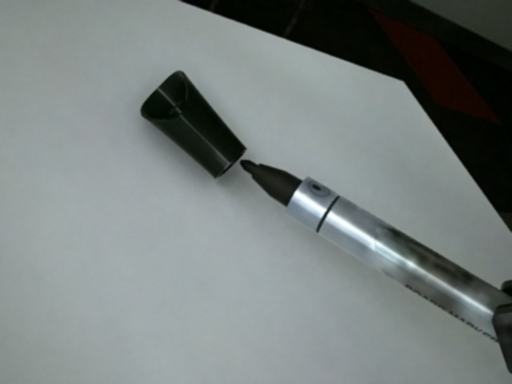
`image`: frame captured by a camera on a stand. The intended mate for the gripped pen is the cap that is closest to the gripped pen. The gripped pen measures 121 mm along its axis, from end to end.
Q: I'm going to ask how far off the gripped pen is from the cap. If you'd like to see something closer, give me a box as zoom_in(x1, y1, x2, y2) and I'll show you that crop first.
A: zoom_in(210, 130, 320, 240)
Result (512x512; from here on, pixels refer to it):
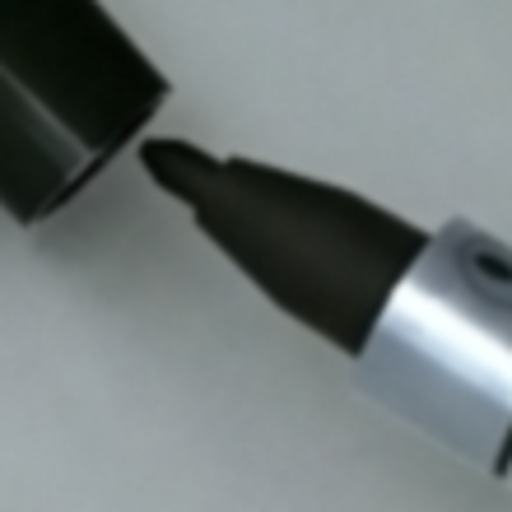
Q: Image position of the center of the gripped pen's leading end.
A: (140, 144)
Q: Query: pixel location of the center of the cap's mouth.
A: (99, 159)
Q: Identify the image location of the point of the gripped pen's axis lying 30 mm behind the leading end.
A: (477, 347)
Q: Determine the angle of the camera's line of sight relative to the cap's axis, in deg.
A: 86 degrees
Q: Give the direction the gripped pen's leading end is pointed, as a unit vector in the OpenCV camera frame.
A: [-0.84, -0.51, 0.20]
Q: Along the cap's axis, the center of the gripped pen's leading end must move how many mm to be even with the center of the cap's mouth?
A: 1 mm
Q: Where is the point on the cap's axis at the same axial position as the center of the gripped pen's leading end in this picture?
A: (111, 171)
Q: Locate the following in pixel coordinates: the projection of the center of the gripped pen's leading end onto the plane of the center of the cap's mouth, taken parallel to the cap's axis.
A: (128, 132)
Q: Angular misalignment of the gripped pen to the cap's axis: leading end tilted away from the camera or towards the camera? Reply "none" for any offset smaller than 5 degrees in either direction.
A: Away
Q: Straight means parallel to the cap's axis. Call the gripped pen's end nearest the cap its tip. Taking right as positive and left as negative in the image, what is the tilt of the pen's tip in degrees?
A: -14°
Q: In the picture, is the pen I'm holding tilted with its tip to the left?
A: Yes
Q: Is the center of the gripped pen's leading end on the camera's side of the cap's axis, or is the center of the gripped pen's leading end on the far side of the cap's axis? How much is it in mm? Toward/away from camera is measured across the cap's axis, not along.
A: Hard to tell from this view: somewhere between 6 mm to the camera's side and 14 mm to the far side. I'd look again from closer, or from another side.
